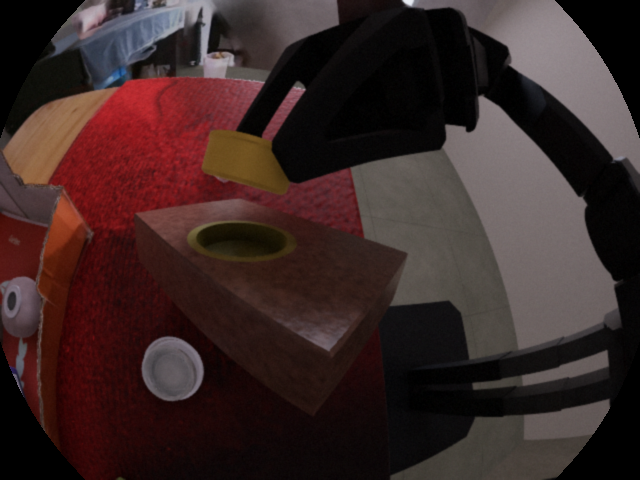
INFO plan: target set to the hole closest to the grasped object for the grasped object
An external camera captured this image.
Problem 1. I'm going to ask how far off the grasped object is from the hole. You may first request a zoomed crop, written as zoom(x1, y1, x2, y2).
zoom(150, 90, 350, 290)
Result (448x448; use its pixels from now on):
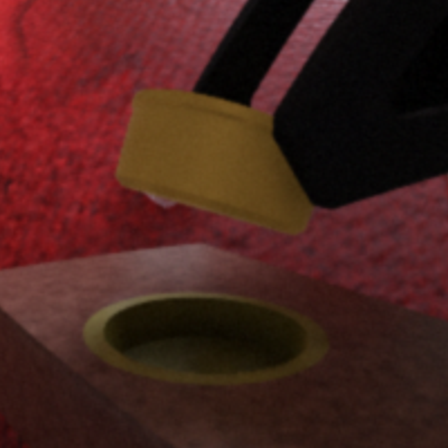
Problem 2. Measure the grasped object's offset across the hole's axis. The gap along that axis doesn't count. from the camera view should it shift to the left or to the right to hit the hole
to the right
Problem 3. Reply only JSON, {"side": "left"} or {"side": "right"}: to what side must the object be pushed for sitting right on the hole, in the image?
{"side": "right"}
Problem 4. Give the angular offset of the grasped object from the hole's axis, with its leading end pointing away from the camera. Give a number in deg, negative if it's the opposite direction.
-9
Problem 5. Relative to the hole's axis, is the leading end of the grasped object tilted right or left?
left
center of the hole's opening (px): (206, 328)
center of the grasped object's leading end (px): (207, 209)
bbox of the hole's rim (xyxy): [103, 297, 308, 373]
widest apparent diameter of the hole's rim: 206 px
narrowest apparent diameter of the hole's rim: 76 px
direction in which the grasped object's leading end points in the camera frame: [-0.30, 0.95, 0.12]
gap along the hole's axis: 18.1 mm
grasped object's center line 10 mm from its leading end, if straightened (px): (215, 142)
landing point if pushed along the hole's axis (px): (199, 324)
